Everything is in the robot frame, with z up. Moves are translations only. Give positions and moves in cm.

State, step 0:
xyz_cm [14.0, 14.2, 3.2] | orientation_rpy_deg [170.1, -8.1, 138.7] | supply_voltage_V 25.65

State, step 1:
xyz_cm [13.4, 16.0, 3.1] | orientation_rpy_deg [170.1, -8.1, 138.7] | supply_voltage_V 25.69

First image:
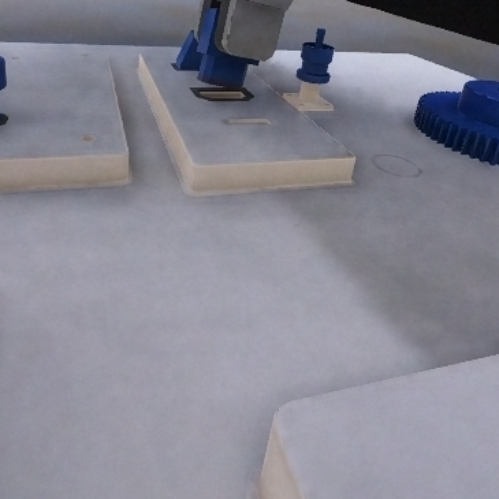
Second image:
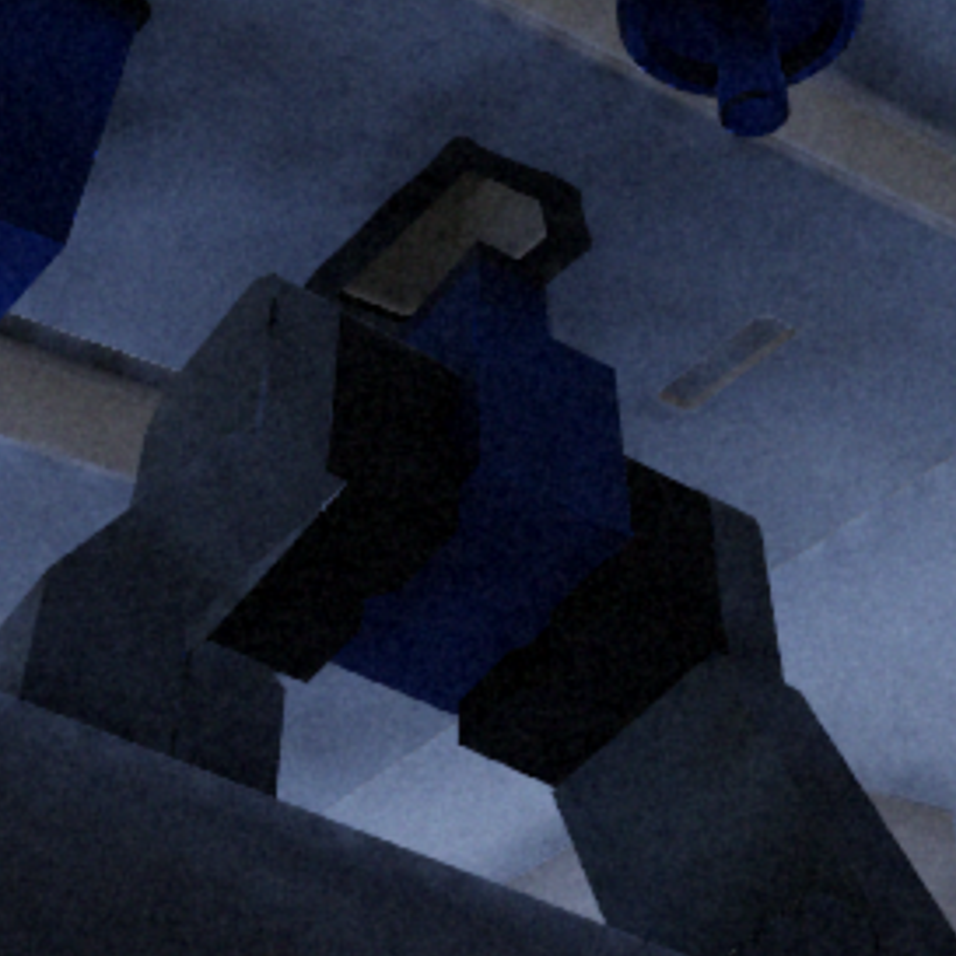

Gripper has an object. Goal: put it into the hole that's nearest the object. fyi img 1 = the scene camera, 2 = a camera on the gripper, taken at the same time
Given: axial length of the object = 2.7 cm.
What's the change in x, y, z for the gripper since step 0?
[-0.6, 1.8, -0.1]
